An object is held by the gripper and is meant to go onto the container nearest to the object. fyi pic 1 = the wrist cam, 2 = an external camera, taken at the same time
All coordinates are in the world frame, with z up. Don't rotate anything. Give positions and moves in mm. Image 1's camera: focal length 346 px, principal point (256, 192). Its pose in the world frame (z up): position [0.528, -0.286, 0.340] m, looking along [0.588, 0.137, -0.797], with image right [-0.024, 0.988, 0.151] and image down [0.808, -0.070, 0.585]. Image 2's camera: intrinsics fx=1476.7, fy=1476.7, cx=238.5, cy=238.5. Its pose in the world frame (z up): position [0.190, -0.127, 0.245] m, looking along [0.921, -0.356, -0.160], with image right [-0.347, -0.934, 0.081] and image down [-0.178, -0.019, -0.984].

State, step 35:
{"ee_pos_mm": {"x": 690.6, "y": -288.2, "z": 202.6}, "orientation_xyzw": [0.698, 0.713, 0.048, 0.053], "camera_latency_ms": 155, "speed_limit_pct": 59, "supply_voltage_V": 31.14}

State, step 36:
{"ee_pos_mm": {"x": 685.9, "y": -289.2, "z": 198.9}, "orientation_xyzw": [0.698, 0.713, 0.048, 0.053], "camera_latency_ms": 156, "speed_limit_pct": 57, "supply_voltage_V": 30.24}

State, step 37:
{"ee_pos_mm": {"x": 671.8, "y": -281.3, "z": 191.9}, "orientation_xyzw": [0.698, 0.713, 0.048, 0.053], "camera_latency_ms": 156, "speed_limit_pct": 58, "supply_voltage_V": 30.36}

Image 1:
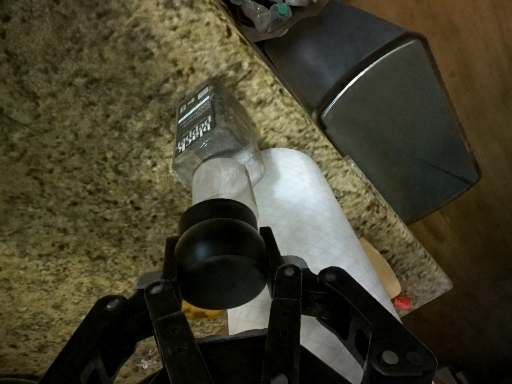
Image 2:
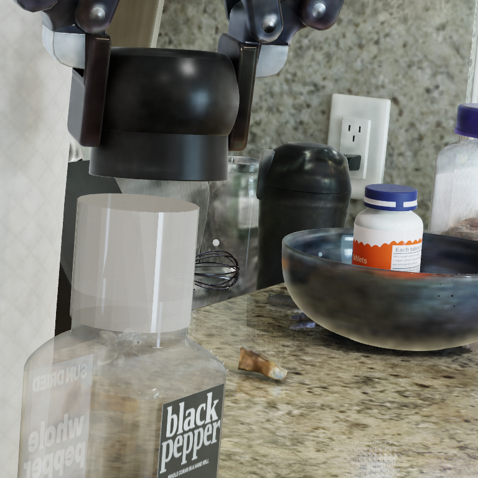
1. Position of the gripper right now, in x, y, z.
{"x": 671.8, "y": -281.3, "z": 191.9}

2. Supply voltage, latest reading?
30.36 V

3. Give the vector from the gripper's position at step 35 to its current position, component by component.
{"x": -18.8, "y": 6.9, "z": -10.7}
